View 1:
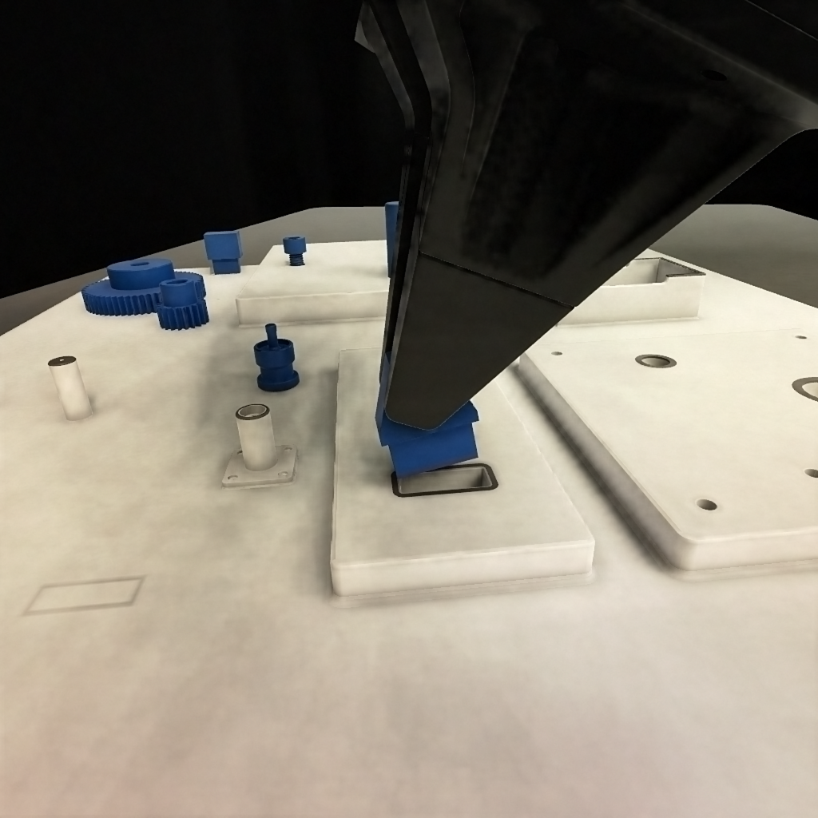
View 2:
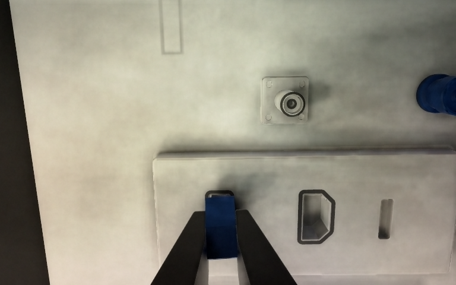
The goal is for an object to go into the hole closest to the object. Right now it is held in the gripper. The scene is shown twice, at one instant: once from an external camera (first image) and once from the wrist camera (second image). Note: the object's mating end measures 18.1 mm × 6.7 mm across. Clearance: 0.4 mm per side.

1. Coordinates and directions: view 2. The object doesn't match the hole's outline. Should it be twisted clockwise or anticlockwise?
clockwise
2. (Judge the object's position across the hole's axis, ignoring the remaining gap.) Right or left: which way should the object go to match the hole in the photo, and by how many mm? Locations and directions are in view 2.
Left, 0.7 mm
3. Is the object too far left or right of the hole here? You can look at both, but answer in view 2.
right
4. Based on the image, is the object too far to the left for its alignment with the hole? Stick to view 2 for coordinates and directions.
No
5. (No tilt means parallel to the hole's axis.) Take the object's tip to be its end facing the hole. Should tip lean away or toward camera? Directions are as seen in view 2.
toward
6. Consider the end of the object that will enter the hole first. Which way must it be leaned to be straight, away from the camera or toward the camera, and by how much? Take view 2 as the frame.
Toward the camera, 11°
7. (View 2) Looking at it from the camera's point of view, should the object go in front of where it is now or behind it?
behind
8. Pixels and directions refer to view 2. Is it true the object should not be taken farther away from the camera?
No
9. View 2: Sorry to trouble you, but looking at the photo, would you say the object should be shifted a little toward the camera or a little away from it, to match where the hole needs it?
away
